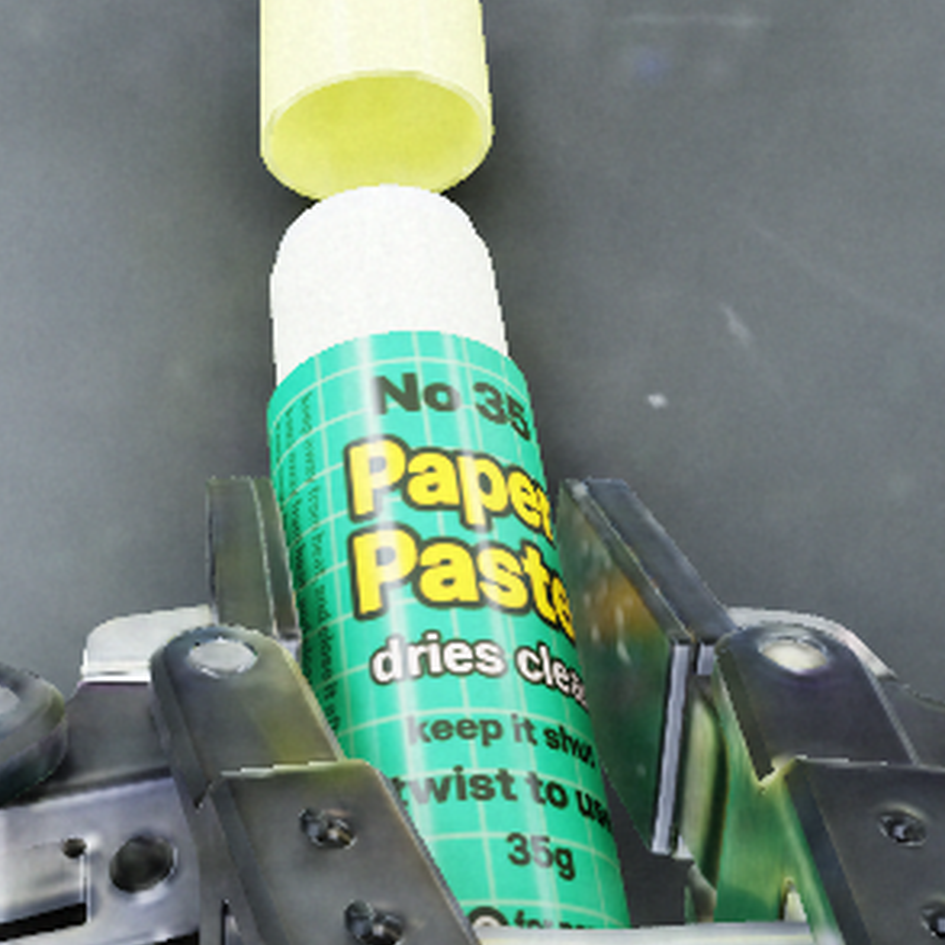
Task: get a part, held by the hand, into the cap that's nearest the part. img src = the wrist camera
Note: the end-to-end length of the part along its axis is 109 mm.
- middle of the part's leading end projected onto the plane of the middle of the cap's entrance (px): (370, 133)

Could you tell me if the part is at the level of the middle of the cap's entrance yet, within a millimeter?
no
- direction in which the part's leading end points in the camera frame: [-0.01, -0.78, 0.62]
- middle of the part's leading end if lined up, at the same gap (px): (381, 259)
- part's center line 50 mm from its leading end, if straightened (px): (396, 637)

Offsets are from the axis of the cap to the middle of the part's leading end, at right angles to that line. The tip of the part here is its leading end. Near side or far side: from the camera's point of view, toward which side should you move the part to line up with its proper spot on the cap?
Far side

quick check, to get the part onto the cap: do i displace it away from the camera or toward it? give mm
away from the camera, 2.0 mm
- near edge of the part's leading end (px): (371, 182)
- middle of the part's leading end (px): (376, 251)
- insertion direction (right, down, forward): [0.02, -0.87, 0.49]

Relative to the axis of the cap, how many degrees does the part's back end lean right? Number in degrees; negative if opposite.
3

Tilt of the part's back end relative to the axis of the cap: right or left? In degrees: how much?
right, 3 degrees

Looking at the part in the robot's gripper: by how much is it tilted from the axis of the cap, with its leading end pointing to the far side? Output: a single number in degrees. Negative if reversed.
9

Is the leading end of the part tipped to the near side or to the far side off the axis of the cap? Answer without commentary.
far side
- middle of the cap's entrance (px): (375, 142)
